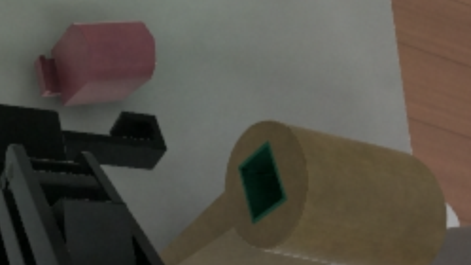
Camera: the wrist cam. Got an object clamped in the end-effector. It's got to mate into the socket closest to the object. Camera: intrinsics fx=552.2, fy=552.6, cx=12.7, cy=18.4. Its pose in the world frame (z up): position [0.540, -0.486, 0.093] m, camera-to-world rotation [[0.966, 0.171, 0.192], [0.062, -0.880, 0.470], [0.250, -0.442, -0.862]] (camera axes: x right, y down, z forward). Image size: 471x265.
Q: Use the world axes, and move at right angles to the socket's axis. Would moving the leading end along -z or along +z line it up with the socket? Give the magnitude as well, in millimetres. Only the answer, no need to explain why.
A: +z, 0.7 mm
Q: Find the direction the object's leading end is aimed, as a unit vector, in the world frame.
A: [1.00, 0.03, -0.04]
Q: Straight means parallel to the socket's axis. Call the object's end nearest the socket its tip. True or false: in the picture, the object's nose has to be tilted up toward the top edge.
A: False
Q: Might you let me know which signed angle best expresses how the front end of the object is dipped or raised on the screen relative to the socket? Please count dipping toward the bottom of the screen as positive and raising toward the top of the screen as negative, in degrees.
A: -6°
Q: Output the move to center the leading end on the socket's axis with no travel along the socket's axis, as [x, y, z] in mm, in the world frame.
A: [-0.4, -5.0, 0.7]
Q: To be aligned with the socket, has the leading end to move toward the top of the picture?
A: No
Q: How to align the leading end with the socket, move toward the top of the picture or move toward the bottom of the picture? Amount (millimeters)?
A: Down, 4.5 mm
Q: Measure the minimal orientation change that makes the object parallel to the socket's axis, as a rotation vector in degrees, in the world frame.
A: [0, -2, -7]
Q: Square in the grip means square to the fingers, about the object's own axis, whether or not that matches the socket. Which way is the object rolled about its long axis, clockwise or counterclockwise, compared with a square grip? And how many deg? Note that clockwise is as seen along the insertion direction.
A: 0°
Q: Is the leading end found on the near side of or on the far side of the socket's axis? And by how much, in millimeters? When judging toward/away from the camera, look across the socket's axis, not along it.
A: Far side, 2.3 mm
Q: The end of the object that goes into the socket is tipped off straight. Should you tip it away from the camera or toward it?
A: toward
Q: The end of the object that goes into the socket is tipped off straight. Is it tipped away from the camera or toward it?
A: away
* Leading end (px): (154, 142)
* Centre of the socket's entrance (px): (260, 182)
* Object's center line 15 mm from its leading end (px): (107, 136)
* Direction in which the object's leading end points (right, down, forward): [0.96, 0.16, 0.24]
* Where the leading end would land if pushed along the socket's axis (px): (257, 165)
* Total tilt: 7°
